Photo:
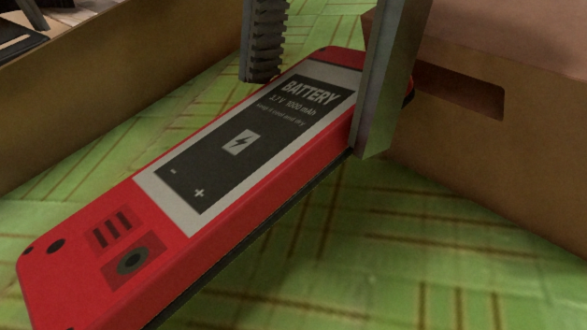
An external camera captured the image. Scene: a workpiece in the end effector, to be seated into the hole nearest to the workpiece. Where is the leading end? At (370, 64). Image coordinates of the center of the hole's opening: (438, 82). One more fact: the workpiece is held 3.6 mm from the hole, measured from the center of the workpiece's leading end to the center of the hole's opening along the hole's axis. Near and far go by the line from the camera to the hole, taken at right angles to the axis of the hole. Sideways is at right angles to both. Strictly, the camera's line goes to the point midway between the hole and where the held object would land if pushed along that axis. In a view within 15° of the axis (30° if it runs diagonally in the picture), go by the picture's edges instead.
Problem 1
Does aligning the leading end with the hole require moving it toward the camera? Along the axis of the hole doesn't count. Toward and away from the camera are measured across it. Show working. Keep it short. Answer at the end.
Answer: Leading end at (370, 64), hole at (438, 82)
Gap along the axis ≈ 3.6 mm
Pushed straight in, it lands at (377, 59)
Its miss has a component of 33.8 px away from the camera
Scale that way ≈ 1.83 px/mm
Offset = 33.8 / 1.83 = 18.5 mm
Answer: Yes
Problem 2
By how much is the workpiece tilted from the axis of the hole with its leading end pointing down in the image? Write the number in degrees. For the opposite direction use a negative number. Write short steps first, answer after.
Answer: Leading end at (370, 64)
50 mm back along its center line: (259, 150)
If it were straight, that would be at (258, 145)
The difference has a component of 3.8 px down in the image
At about 3.38 px/mm, that's 3.8 / 3.38 = 1.1 mm
Its back end leans asin(1.1 / 50) = 1° that way, so its leading end points up in the image
Answer: -1
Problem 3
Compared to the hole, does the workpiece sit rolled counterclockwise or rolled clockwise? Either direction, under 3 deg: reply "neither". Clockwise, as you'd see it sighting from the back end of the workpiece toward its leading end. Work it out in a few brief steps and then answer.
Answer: Across its leading end, its midline runs from (366, 49) to (375, 78)
Matched to the hole, that would run from (368, 50) to (373, 78)
So it's rolled about 9° counterclockwise
Answer: Counterclockwise
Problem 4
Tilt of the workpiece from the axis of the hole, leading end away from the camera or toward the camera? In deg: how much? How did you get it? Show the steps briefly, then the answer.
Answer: Leading end at (370, 64)
50 mm back along its center line: (259, 150)
If it were straight, that would be at (258, 145)
The difference has a component of 2.6 px away from the camera
At about 1.1 px/mm, that's 2.6 / 1.1 = 2.4 mm
Its back end leans asin(2.4 / 50) = 3° that way, so its leading end points toward the camera
Answer: Toward, 3 deg
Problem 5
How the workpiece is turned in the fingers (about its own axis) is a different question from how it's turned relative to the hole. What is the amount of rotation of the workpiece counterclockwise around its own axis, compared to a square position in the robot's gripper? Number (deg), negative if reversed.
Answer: 14
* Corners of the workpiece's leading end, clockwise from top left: (329, 42), (409, 58), (418, 89), (339, 69)
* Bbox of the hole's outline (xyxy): [381, 46, 505, 122]
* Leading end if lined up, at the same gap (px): (431, 87)
